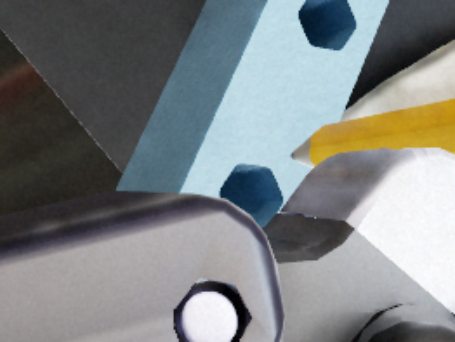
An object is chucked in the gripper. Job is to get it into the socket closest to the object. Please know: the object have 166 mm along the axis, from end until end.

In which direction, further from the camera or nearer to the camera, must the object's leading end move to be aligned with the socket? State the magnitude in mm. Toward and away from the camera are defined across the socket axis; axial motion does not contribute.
0.5 mm further
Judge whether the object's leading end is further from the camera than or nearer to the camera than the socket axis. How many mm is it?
0.5 mm nearer
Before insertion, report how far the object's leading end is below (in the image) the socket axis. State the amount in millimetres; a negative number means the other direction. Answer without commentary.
-5.8
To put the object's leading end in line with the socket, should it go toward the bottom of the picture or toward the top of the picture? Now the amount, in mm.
5.8 mm down
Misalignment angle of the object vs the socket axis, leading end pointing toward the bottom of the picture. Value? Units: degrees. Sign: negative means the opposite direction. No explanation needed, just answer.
0
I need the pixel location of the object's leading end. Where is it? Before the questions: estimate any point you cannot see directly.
(293, 156)
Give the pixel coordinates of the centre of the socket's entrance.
(251, 196)
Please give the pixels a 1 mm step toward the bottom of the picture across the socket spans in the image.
5.7
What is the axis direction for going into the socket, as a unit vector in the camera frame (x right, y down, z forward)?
[-0.37, 0.23, 0.90]
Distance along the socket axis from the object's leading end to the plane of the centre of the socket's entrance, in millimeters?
21.5 mm
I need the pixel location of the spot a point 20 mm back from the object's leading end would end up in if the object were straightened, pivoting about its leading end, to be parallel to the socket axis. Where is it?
(347, 147)
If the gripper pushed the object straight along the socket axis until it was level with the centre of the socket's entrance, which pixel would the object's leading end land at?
(244, 163)
